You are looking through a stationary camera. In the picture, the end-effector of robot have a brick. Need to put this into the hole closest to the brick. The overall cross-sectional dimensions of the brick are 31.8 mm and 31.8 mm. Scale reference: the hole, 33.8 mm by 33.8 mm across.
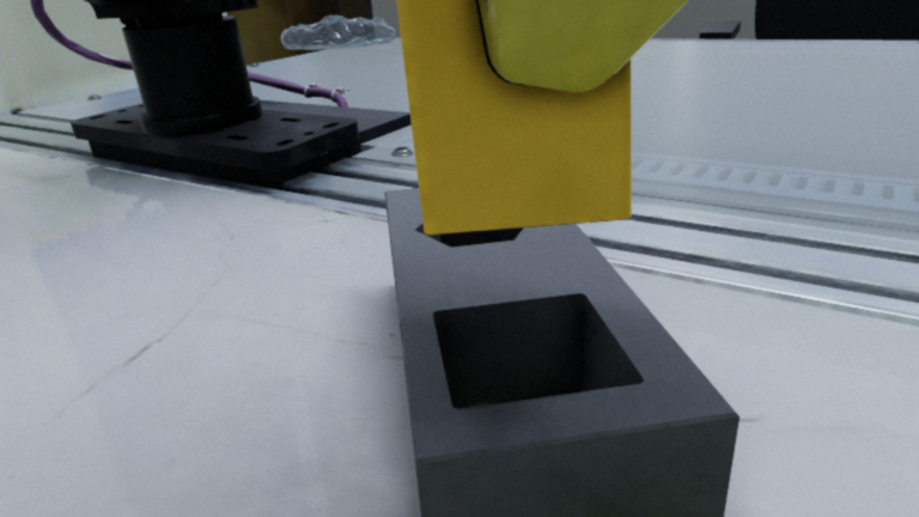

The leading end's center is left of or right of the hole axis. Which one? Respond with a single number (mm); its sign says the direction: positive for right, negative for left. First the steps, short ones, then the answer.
Leading end at (521, 200), hole at (527, 343)
Gap along the axis ≈ 29.2 mm
Pushed straight in, it lands at (524, 342)
Its miss has a component of 3.1 px left
Scale that way ≈ 5.17 px/mm
Offset = 3.1 / 5.17 = 0.6 mm
Answer: -0.6

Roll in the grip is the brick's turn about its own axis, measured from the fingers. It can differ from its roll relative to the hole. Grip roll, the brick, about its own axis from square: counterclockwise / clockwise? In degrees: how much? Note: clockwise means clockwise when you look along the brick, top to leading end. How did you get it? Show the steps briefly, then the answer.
Across its leading end, its midline runs from (431, 208) to (613, 193)
Square in the fingers, that would run from (431, 212) to (609, 189)
So it's rolled about 10° clockwise
Answer: 10° clockwise

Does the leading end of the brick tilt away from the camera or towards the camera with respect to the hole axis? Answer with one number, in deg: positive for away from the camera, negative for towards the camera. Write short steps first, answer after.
If it were straight, the brick would be seen about 70° from end-on
It's seen about 75° from end-on
Its top leans 75 - 70 = 5° away from the camera, so its leading end points towards the camera
Answer: -5

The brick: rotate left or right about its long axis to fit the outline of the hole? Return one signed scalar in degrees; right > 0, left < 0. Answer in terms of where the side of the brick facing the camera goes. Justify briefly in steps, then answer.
Across its leading end, its midline runs from (431, 208) to (613, 193)
Matched to the hole, that would run from (432, 212) to (608, 189)
So it's rolled about 10° left
Answer: +10

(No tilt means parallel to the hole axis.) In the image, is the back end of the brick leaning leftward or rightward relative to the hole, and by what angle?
Leftward, 2°

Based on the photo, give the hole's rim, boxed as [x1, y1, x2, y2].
[432, 292, 646, 409]

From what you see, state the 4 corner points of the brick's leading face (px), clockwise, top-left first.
(438, 186), (598, 173), (633, 219), (423, 236)

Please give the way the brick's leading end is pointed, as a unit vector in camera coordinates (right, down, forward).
[0.09, 0.94, 0.34]

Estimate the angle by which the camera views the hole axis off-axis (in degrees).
57
